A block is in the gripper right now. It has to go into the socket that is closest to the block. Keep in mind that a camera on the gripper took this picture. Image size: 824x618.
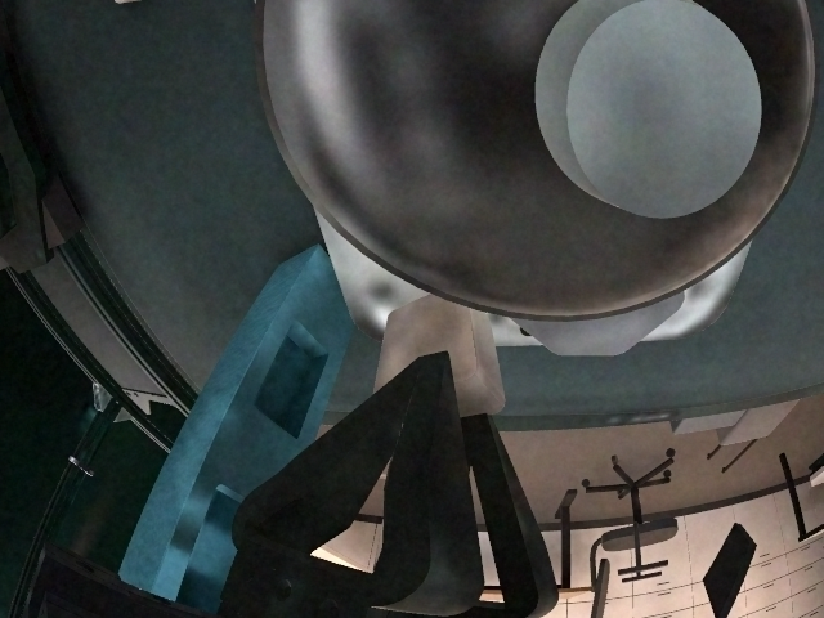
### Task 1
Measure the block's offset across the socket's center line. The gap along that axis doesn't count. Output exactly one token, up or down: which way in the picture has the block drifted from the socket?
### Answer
down

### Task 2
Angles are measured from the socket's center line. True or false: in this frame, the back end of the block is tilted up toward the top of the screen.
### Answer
True

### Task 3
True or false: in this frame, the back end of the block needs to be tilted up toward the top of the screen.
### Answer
False

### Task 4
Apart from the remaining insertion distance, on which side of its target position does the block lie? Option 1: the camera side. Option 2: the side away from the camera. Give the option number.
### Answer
2

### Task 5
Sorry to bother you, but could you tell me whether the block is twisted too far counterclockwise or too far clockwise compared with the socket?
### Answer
Counterclockwise

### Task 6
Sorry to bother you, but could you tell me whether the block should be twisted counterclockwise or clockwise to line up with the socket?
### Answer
Clockwise
